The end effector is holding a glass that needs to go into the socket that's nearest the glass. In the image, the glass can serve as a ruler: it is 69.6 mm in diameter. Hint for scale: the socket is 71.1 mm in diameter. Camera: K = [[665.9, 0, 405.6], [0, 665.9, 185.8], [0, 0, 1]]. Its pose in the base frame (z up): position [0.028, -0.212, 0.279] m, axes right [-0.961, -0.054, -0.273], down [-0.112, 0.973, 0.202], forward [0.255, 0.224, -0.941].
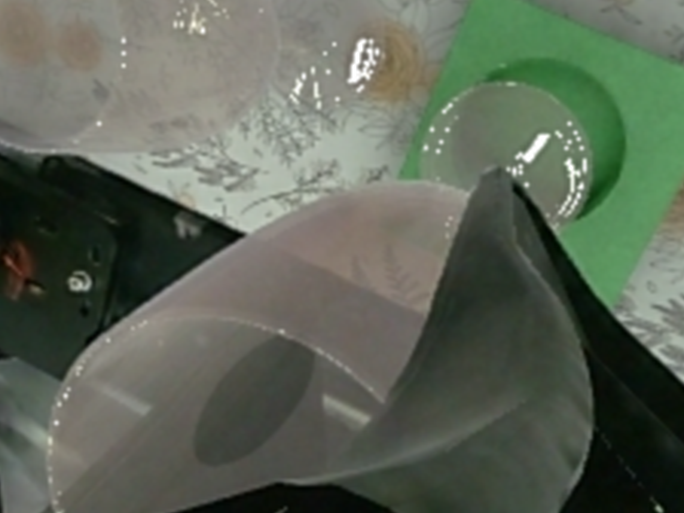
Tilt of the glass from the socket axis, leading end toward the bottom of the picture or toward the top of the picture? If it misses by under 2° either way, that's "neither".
neither
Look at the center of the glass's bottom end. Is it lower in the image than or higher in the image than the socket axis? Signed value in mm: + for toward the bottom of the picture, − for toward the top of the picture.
8.4
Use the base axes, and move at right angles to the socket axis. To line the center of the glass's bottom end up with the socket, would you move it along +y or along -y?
-y
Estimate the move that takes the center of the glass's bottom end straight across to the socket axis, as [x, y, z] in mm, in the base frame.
[-11.3, -9.0, 0.0]
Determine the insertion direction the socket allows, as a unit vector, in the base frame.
[0.00, 0.00, -1.00]
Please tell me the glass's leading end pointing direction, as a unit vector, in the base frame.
[-0.01, -0.02, -1.00]
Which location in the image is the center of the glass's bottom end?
(503, 167)
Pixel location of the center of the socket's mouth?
(535, 145)
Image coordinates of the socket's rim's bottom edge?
(531, 229)
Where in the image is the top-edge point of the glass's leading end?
(505, 81)
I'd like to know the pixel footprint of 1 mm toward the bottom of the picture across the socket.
2.4
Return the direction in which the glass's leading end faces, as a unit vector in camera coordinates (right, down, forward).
[0.28, -0.22, 0.94]
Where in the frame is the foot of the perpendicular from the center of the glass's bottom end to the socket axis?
(533, 148)
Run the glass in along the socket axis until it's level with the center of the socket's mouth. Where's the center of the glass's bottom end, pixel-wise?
(505, 164)
